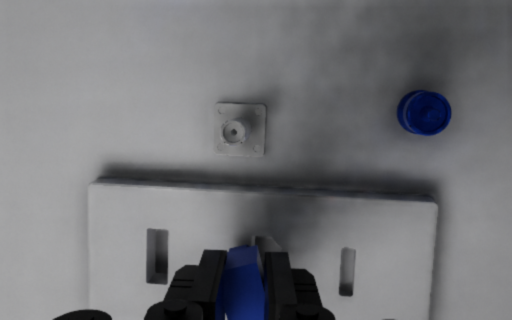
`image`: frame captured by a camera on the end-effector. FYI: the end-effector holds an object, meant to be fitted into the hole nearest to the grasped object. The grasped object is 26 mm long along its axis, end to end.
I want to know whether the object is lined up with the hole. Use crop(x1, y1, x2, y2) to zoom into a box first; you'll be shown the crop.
crop(190, 210, 300, 320)
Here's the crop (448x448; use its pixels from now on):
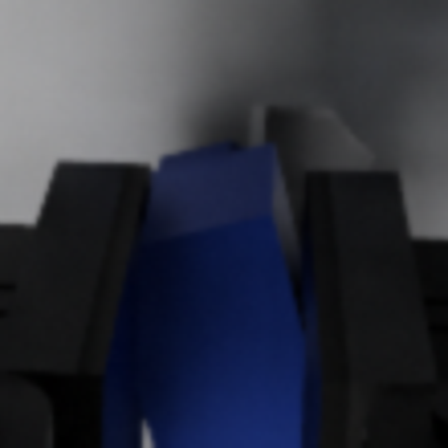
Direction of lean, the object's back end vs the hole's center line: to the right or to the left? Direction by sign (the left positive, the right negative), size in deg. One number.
-6
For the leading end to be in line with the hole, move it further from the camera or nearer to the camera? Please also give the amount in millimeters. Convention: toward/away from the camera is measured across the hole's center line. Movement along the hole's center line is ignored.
nearer, 2.9 mm
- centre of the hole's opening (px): (308, 219)
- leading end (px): (232, 239)
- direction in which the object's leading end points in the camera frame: [0.01, -0.14, 0.99]
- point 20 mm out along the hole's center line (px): (284, 308)
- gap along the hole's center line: 2.2 mm
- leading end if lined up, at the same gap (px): (306, 227)
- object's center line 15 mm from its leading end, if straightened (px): (207, 307)
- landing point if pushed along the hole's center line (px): (235, 230)
